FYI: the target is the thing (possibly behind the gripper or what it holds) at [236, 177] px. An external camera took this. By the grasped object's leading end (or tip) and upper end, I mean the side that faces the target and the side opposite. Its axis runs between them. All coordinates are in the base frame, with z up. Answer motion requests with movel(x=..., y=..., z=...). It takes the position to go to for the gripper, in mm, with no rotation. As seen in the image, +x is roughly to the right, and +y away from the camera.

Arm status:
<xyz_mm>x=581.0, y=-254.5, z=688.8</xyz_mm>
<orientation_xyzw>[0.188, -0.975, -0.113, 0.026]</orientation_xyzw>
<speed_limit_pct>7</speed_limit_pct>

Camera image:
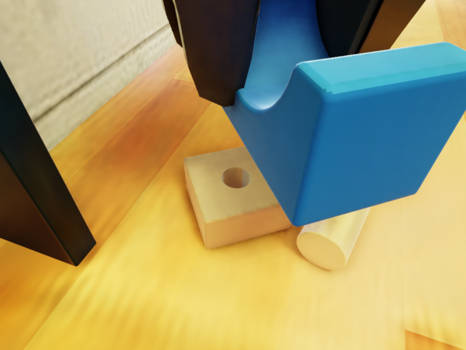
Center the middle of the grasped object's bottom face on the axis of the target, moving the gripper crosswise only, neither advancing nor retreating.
movel(x=567.6, y=-249.3, z=688.8)
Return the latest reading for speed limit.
7%
